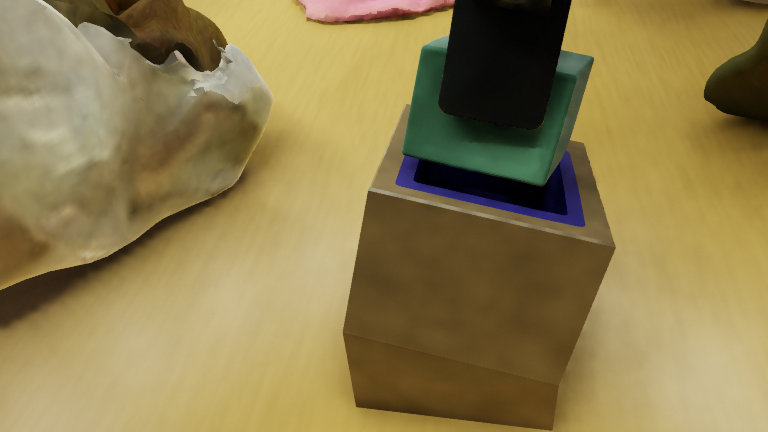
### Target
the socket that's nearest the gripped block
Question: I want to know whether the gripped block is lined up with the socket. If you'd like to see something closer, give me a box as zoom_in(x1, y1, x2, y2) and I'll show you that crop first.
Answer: zoom_in(350, 0, 650, 300)
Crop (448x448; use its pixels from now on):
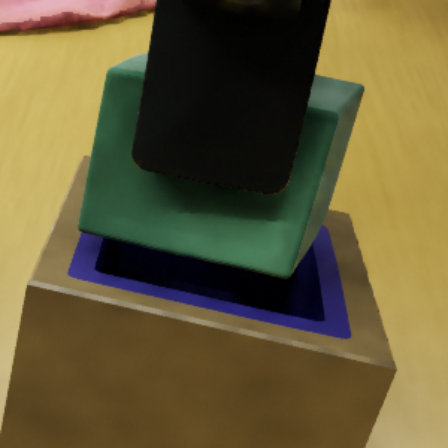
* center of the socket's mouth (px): (212, 247)
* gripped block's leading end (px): (206, 230)
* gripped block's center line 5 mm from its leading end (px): (212, 201)
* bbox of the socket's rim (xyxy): [93, 186, 328, 324]
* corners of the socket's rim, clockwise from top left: (118, 186), (309, 229), (328, 324), (93, 271)
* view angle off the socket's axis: 67°
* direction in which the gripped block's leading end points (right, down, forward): [-0.14, 0.90, 0.42]
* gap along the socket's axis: 0.0030 m
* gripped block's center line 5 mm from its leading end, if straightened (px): (214, 202)
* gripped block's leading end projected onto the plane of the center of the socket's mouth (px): (202, 246)
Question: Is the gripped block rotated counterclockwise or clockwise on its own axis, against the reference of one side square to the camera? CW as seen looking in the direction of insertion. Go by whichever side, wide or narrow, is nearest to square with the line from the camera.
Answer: clockwise
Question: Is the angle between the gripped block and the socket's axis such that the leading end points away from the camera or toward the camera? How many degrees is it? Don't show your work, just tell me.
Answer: toward, 4°
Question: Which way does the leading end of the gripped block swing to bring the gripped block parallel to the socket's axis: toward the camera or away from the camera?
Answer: away
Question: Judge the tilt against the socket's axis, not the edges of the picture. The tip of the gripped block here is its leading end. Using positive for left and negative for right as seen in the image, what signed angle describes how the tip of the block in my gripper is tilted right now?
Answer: -3°
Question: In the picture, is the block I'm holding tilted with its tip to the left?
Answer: No
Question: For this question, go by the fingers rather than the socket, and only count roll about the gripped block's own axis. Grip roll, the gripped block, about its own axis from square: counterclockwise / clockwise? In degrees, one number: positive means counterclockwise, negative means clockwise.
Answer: -8
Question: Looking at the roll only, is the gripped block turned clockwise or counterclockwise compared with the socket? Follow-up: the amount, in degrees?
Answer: clockwise, 14°
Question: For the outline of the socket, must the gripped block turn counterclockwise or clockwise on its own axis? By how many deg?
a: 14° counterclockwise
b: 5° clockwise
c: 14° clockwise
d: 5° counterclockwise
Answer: a
